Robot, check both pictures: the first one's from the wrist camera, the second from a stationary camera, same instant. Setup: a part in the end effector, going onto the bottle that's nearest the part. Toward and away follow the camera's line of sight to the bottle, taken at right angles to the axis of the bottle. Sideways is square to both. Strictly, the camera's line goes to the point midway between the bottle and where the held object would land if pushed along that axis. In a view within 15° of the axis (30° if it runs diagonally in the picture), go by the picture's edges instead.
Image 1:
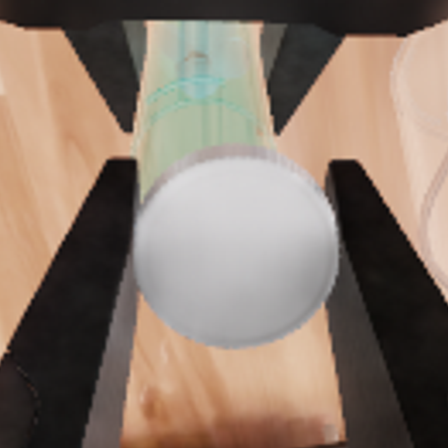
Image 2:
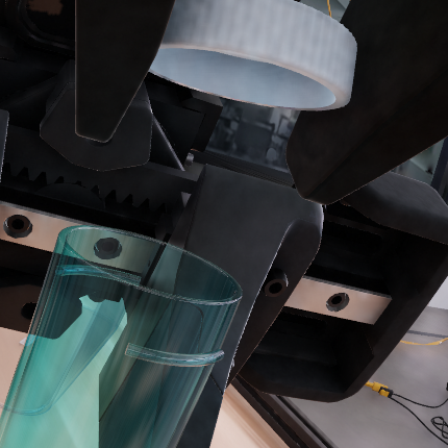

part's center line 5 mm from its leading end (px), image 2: [245, 38]
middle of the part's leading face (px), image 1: [234, 239]
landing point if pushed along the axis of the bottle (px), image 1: [228, 165]
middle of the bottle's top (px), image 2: [152, 259]
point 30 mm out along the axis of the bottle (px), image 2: [227, 6]
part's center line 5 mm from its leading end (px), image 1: [235, 253]
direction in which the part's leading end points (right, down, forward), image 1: [-0.06, -0.29, 0.96]
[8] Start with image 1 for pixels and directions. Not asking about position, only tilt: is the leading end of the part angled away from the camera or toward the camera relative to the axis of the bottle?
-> away
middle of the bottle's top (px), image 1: [203, 168]
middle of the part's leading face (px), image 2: [238, 80]
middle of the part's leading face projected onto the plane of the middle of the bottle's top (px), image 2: [179, 265]
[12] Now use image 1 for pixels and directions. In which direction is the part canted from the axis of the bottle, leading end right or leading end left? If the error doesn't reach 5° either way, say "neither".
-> neither
